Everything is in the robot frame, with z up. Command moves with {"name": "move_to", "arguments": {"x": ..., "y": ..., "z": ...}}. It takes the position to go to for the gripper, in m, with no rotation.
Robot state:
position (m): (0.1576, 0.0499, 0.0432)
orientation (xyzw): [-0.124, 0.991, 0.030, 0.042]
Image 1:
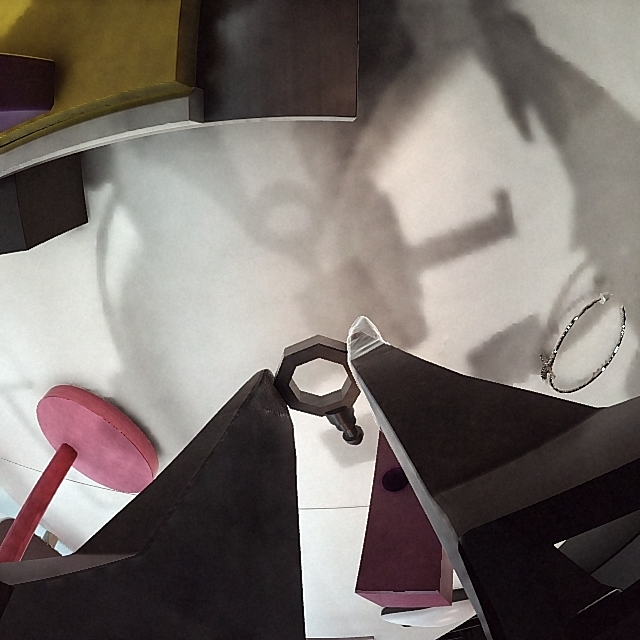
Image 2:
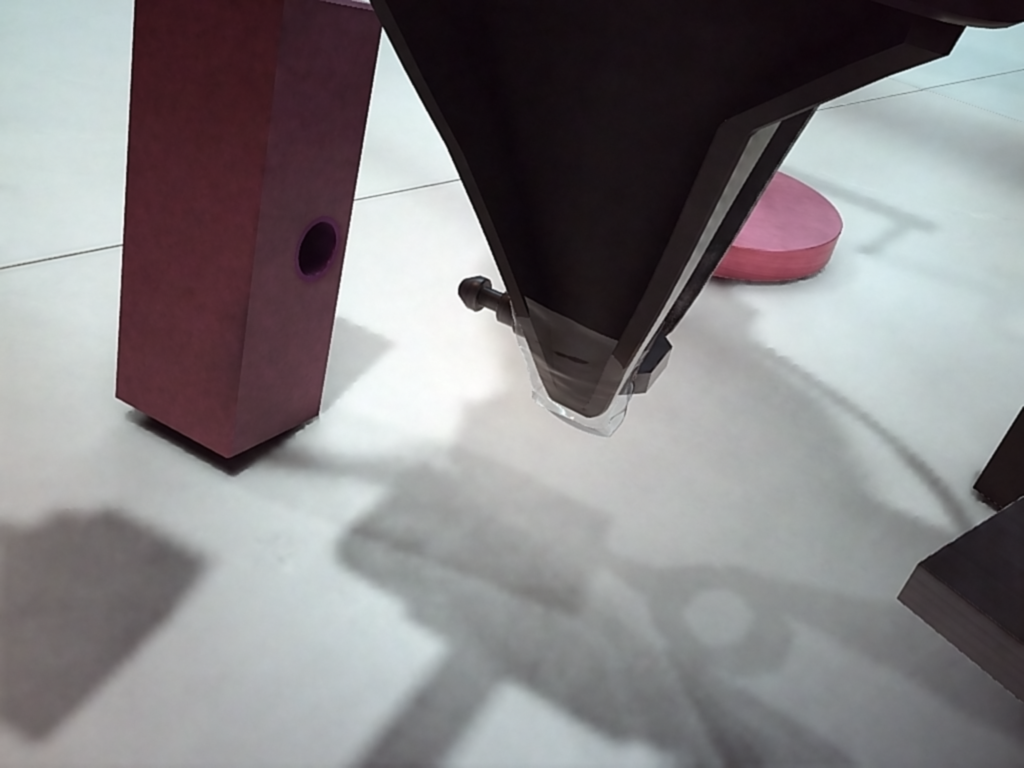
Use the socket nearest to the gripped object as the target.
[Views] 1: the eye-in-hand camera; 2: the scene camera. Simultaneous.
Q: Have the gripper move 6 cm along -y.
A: {"name": "move_to", "arguments": {"x": 0.1576, "y": -0.0101, "z": 0.0432}}
